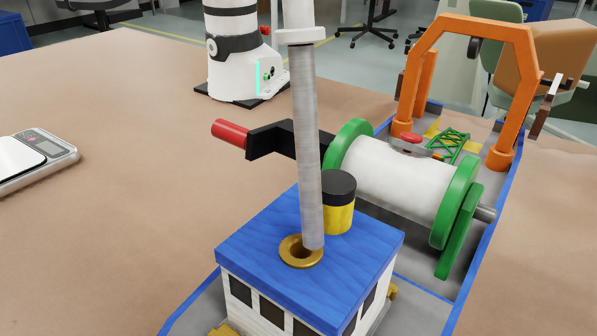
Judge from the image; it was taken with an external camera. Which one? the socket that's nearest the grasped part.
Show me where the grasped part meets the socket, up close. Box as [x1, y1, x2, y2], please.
[270, 170, 370, 270]
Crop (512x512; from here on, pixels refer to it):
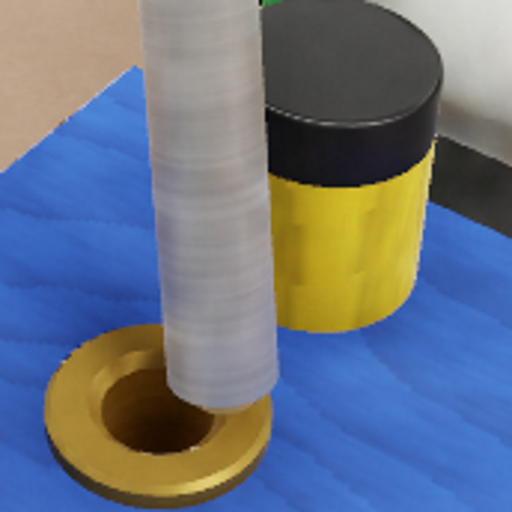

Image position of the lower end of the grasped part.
(224, 396)

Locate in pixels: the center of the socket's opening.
(158, 401)

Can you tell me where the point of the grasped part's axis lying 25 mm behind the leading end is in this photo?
(203, 82)

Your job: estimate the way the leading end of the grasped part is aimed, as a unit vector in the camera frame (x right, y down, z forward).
[0.07, 0.92, 0.37]

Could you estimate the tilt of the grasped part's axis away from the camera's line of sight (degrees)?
56.0°

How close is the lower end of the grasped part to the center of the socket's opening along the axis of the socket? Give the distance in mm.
3 mm

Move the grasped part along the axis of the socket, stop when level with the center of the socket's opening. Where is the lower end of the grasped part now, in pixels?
(222, 426)

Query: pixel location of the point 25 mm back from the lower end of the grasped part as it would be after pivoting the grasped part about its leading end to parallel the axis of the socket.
(242, 127)

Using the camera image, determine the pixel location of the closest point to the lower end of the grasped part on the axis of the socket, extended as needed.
(159, 371)

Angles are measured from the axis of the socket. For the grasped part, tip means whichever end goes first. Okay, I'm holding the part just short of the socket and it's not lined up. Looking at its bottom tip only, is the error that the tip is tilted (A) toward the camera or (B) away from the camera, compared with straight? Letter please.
A

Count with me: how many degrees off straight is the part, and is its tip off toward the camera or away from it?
12.7 degrees, toward the camera.

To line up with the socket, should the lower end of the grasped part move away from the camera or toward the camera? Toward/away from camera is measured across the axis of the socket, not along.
away

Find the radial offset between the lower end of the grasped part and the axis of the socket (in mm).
5 mm
